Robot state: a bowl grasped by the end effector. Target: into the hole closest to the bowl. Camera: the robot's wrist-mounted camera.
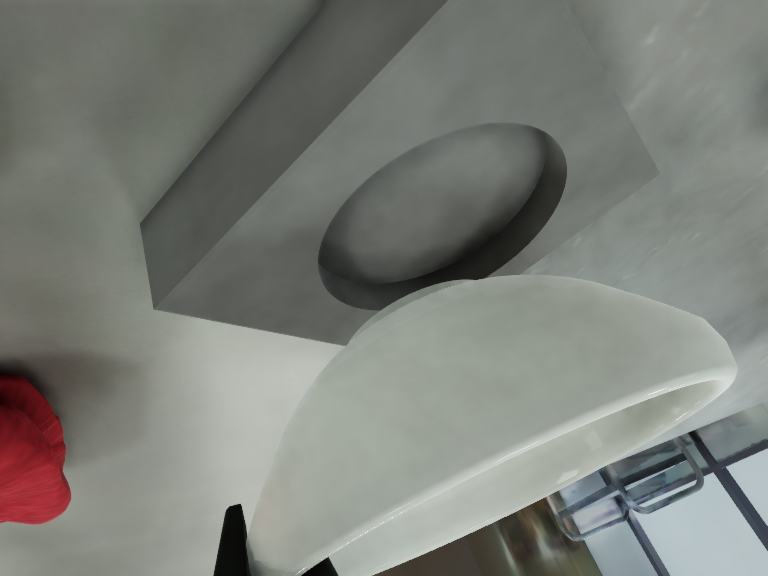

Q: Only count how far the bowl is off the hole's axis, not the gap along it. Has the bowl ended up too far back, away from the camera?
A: Yes
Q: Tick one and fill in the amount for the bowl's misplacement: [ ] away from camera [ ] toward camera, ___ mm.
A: Away from camera, 2.9 mm
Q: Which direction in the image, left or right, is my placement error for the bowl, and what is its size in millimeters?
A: Left, 20.1 mm
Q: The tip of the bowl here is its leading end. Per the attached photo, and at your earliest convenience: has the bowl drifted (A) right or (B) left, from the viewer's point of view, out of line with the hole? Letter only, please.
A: B
